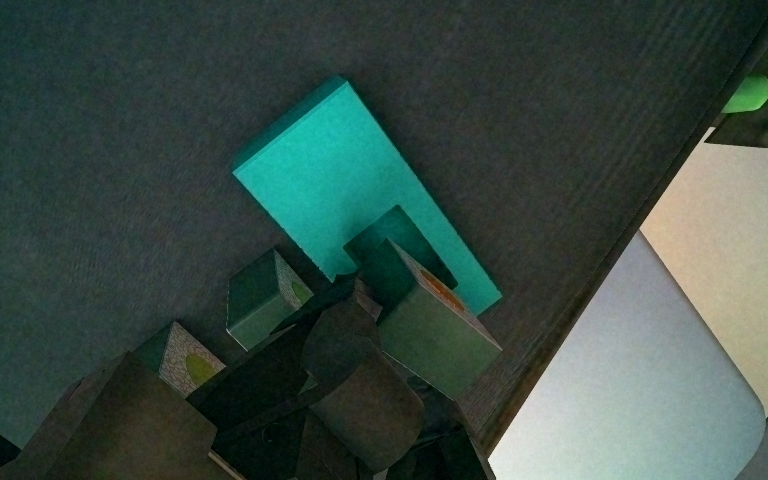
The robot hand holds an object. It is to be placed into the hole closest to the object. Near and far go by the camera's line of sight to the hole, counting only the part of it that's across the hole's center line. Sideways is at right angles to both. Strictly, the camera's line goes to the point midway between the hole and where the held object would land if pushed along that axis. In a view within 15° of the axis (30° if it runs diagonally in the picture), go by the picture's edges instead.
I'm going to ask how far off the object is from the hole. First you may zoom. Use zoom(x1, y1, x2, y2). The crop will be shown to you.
zoom(260, 180, 500, 420)
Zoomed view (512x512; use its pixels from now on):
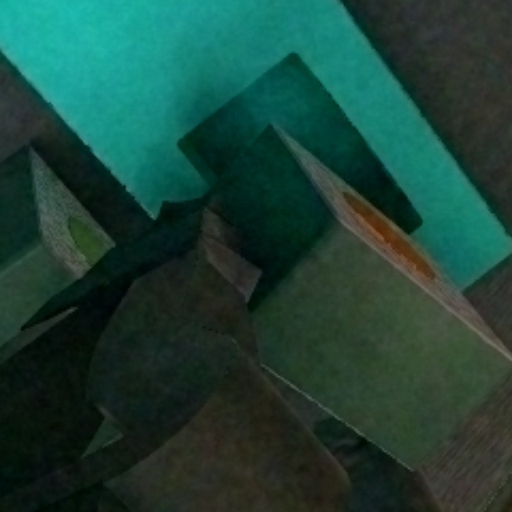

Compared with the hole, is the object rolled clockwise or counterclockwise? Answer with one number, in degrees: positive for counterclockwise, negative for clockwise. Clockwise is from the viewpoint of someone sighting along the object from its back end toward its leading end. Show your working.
Across its leading end, its midline runs from (263, 281) to (351, 186)
Matched to the hole, that would run from (255, 274) to (358, 194)
So it's rolled about 11° counterclockwise
=> 11

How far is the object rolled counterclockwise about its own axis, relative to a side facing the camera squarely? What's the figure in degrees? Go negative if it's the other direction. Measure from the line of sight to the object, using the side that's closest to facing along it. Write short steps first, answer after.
Across its leading end, its midline runs from (263, 281) to (351, 186)
Square to the camera, that would run from (251, 268) to (362, 200)
So it's rolled about 18° counterclockwise
=> 18

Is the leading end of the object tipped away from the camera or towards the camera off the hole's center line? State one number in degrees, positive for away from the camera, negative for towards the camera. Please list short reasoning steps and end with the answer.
Leading end at (307, 234)
30 mm back along its center line: (364, 328)
If it were straight, that would be at (363, 331)
The difference has a component of 1.7 px towards the camera
At about 6.07 px/mm, that's 1.7 / 6.07 = 0.3 mm
Its back end leans asin(0.3 / 30) = 1° that way, so its leading end points away from the camera
=> 1

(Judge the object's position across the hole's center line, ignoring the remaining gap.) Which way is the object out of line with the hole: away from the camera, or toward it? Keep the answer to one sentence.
It is out of line away from the camera.

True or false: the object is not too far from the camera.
False

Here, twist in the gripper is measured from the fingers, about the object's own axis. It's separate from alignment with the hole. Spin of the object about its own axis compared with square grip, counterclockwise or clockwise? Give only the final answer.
Counterclockwise

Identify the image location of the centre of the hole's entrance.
(305, 184)

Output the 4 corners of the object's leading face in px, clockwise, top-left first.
(269, 118), (426, 249), (341, 339), (179, 218)

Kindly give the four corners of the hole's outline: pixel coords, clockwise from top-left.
(172, 144), (295, 48), (427, 221), (313, 307)

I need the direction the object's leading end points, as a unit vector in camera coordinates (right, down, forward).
[-0.23, -0.34, 0.91]

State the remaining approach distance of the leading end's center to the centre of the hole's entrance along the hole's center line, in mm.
3.6 mm

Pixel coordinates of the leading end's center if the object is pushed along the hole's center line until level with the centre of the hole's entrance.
(301, 224)
